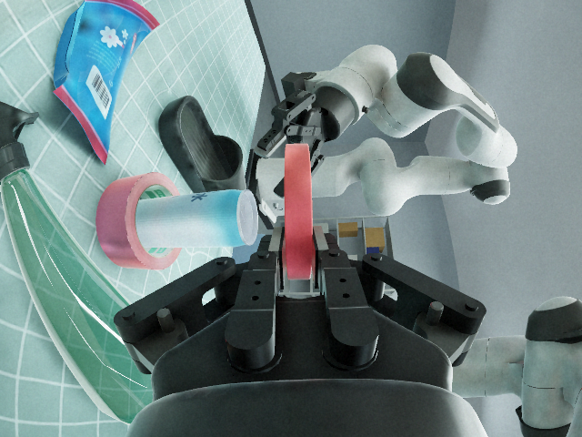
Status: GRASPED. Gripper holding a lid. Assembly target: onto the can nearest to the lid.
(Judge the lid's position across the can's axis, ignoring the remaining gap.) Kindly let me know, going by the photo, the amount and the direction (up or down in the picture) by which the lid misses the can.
Up, 3 mm
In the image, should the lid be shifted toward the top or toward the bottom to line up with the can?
Toward the bottom
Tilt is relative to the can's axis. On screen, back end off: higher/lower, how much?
Lower, 2°
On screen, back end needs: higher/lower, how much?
Higher, 2°
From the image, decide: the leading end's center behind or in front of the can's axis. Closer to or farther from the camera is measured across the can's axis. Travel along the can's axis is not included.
in front
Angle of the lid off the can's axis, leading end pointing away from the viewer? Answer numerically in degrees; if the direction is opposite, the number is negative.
-9
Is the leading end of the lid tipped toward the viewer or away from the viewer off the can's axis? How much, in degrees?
toward, 9°
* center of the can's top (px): [249, 217]
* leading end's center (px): [287, 211]
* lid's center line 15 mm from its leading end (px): [308, 211]
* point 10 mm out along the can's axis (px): [260, 216]
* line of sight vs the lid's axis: 88°
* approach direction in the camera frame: [-0.98, 0.05, 0.18]
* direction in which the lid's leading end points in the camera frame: [-1.00, 0.02, 0.03]
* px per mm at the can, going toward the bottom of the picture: 1.1
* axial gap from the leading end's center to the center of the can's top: 41 mm
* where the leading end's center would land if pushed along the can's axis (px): [235, 215]
